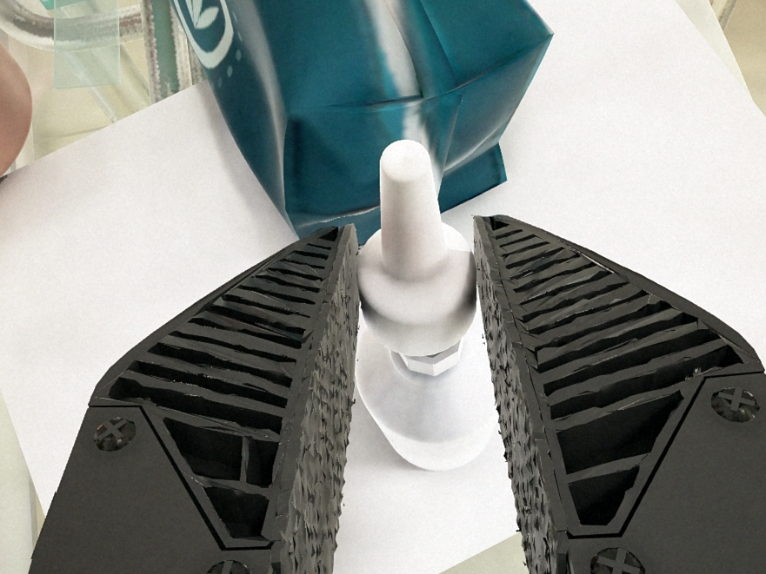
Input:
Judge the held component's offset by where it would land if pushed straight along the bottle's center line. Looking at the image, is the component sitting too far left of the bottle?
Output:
Yes
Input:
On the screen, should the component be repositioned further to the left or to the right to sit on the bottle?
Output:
It should be repositioned further to the right.
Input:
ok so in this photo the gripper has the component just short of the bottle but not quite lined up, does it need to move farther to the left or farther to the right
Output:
farther to the right
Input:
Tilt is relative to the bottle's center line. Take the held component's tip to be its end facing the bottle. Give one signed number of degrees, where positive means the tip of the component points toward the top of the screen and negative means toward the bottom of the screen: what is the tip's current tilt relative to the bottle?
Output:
-9
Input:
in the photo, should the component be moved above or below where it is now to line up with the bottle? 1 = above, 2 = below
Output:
1
